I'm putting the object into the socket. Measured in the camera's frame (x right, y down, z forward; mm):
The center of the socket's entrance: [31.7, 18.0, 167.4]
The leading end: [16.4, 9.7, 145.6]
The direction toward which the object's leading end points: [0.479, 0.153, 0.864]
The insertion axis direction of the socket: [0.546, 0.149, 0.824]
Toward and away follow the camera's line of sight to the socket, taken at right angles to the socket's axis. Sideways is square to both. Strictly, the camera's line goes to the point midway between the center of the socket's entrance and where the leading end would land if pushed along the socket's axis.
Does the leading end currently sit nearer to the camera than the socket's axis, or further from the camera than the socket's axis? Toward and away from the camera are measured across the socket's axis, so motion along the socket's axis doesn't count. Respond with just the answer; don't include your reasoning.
further
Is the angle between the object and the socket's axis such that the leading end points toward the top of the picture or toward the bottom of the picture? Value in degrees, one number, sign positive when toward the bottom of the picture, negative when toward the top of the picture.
1
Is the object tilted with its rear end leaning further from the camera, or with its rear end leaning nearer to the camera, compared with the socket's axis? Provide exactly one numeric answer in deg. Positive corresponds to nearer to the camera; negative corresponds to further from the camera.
4
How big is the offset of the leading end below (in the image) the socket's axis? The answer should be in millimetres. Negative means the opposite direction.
-4.2
